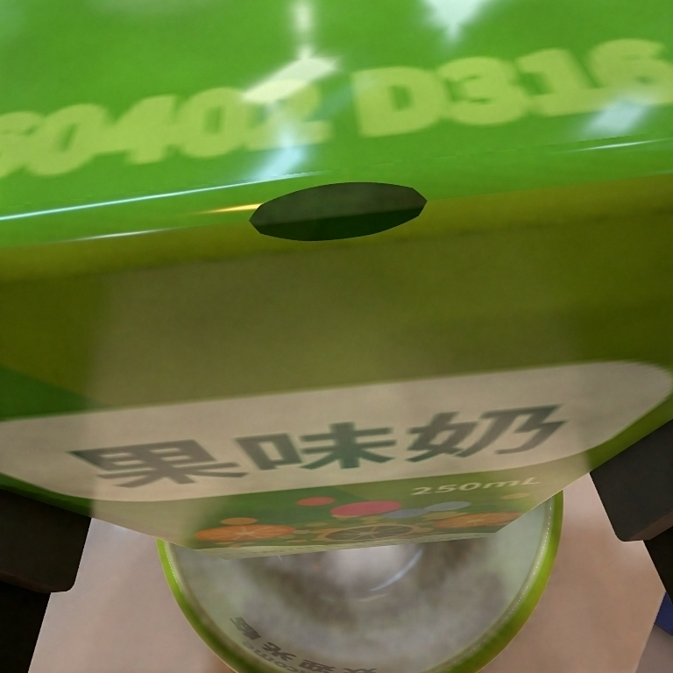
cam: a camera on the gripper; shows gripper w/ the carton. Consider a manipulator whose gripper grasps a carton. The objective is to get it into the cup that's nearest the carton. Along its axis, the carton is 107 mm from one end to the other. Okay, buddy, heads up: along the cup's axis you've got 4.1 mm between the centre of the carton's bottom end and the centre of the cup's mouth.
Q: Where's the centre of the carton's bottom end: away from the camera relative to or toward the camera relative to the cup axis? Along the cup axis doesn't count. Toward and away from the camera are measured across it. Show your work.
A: Leading end at (348,461), cup at (348,450)
Gap along the axis ≈ 4.1 mm
Pushed straight in, it lands at (350,466)
Its miss has a component of 16.2 px toward the camera
Scale that way ≈ 3.56 px/mm
Offset = 16.2 / 3.56 = 4.6 mm
Answer: Toward
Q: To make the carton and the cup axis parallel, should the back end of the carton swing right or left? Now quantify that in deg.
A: Left, 1°
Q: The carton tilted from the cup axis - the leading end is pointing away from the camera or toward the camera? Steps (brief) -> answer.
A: Leading end at (348,461)
50 mm back along its center line: (332,379)
If it were straight, that would be at (322,358)
The difference has a component of 21.8 px toward the camera
At about 5.0 px/mm, that's 21.8 / 5.0 = 4.4 mm
Its back end leans asin(4.4 / 50) = 5° that way, so its leading end points away from the camera
Answer: Away
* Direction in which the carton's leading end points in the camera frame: [0.08, 0.51, 0.86]
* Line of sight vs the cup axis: 22°
